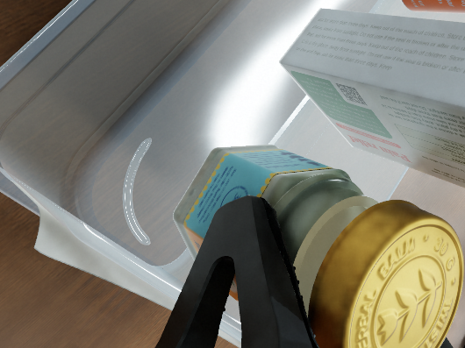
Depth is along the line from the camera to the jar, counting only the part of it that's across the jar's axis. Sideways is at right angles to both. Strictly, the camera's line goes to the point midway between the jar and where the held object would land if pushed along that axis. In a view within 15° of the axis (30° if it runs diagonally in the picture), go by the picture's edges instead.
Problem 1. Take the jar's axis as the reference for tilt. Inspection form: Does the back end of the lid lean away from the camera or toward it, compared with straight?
The back end leans 3° toward the camera.
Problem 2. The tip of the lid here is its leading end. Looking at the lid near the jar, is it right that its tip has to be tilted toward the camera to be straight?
Yes
